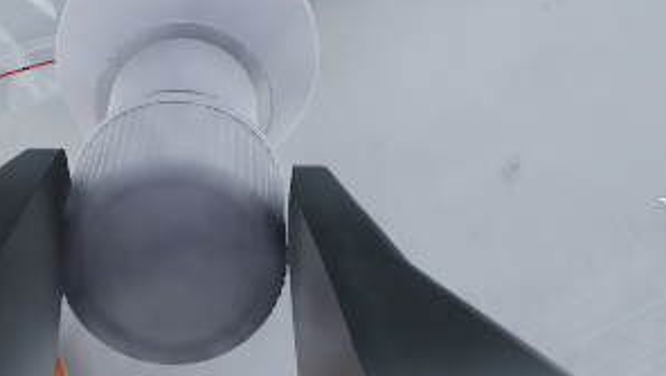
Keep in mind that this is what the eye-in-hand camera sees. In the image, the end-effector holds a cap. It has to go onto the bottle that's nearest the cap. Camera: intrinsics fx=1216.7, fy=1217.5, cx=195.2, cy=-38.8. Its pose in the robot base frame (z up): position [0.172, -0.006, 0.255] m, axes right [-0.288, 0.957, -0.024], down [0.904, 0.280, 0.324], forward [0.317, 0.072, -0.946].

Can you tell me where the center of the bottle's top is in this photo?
(178,162)
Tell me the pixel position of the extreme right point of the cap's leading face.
(283,199)
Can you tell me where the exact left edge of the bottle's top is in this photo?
(98,156)
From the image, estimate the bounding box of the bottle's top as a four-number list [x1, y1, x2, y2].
[99, 89, 259, 232]
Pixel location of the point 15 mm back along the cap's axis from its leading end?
(172,245)
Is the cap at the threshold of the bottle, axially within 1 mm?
no
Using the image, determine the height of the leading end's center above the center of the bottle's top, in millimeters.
12.8 mm
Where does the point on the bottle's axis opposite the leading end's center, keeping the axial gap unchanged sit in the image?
(175,208)
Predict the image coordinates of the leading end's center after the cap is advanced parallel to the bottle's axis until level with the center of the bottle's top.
(181,145)
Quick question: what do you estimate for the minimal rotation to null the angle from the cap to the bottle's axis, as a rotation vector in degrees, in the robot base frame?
[-1, 4, 0]
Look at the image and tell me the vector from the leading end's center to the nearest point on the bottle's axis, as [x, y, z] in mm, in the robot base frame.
[2.6, 0.5, 0.0]
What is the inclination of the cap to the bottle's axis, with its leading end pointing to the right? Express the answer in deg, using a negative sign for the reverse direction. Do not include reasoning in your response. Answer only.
0.4
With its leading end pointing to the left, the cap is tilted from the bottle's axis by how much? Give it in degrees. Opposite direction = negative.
-0.4
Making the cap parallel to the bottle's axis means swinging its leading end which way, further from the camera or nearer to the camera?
nearer
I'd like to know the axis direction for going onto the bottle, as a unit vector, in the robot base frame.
[0.00, 0.00, -1.00]
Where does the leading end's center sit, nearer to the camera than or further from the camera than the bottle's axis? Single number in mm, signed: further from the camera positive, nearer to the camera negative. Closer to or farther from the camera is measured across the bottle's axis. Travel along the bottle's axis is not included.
-2.6
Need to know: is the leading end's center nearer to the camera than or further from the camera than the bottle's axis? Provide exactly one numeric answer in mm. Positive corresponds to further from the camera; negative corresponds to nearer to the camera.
-2.6
